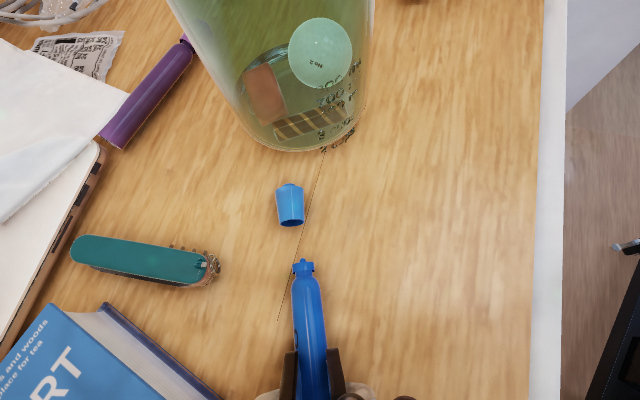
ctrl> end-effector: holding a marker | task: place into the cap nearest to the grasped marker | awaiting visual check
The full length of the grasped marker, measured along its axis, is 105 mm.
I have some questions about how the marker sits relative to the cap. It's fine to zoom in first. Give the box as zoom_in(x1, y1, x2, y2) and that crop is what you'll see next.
zoom_in(200, 180, 360, 340)
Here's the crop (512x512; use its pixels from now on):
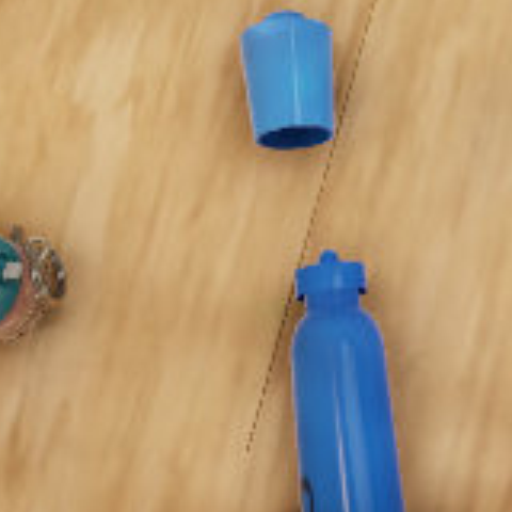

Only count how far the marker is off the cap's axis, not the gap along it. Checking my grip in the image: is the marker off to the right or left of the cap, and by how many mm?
Right, 4.3 mm

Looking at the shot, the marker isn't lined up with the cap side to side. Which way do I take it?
Left
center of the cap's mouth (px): (294, 138)
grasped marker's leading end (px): (327, 249)
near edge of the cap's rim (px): (293, 126)
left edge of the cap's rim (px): (257, 141)
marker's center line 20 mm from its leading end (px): (338, 361)
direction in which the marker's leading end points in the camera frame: [-0.12, -0.93, 0.36]
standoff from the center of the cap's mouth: 21.9 mm
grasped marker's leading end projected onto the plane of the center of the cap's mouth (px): (317, 135)
